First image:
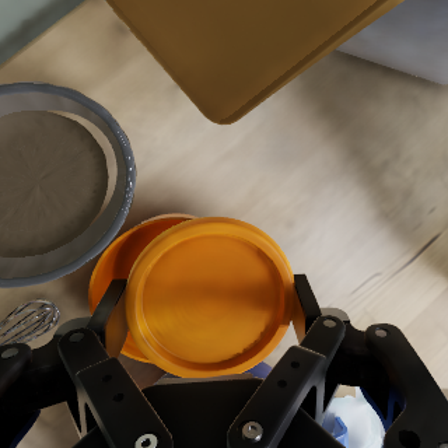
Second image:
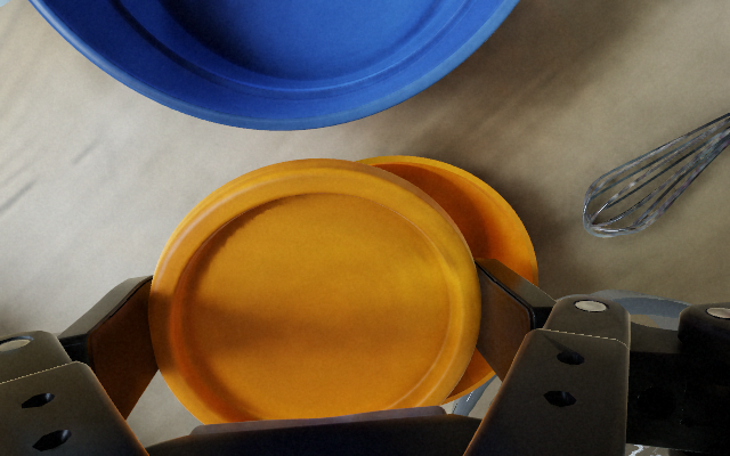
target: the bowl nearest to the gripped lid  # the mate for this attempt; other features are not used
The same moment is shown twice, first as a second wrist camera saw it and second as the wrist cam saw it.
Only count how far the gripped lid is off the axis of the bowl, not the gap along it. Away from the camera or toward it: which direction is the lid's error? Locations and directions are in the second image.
Away from the camera.
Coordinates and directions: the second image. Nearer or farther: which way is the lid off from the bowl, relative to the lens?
Farther
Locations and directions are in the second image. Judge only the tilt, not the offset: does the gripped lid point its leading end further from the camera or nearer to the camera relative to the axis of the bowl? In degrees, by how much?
1 deg nearer
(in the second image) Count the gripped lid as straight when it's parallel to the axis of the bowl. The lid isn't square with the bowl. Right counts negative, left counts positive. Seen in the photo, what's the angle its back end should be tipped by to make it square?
6°
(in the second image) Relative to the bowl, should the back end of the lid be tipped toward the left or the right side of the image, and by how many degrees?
Toward the left side, 6 degrees
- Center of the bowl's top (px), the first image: (173, 291)
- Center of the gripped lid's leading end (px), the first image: (212, 297)
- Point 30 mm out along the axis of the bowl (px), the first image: (171, 323)
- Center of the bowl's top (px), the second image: (393, 296)
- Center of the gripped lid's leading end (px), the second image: (320, 316)
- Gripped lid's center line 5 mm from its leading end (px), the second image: (320, 326)
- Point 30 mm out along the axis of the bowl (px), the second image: (400, 361)
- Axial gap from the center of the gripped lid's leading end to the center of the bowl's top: 9.9 mm
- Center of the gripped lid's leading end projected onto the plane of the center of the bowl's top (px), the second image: (323, 297)
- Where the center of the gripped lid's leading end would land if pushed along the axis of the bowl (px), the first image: (211, 288)
